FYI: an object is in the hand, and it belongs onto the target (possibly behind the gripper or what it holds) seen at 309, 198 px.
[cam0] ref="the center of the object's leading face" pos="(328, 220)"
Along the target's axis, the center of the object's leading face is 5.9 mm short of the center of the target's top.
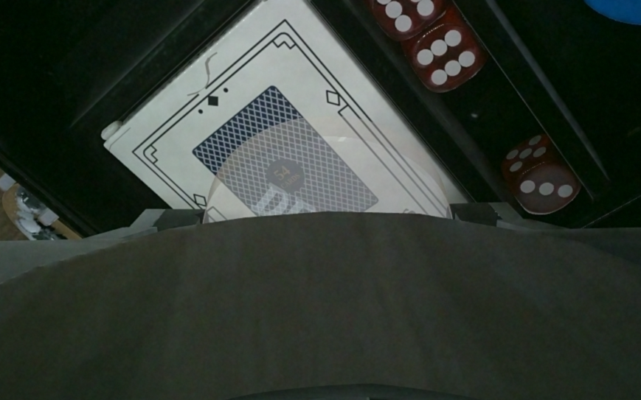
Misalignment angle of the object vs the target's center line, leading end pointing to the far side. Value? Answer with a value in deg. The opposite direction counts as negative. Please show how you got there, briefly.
If it were straight, the object would be seen about 33° from end-on
It's seen about 38° from end-on
Its rear end leans 38 - 33 = 5° to the far side, so its leading end points to the near side
Final answer: -5
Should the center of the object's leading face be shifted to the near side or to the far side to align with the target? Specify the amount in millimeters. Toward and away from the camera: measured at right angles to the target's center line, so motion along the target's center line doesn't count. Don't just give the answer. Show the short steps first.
Leading end at (328, 220), target at (309, 198)
Gap along the axis ≈ 5.9 mm
Pushed straight on, it lands at (330, 208)
Its miss has a component of 5.5 px to the far side
Scale that way ≈ 3.27 px/mm
Offset = 5.5 / 3.27 = 1.7 mm
Final answer: 1.7 mm to the near side
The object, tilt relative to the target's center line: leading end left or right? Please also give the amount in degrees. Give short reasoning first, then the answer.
Leading end at (328, 220)
10 mm back along its center line: (328, 245)
If it were straight, that would be at (324, 242)
The difference has a component of 5.2 px right
At about 4.15 px/mm, that's 5.2 / 4.15 = 1.3 mm
Its rear end leans asin(1.3 / 10) = 7° that way, so its leading end points left
Final answer: 7° left
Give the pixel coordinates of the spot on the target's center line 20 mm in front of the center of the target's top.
(299, 242)
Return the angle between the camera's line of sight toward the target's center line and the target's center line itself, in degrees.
32
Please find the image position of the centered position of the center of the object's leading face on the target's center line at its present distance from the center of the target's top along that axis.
(306, 210)
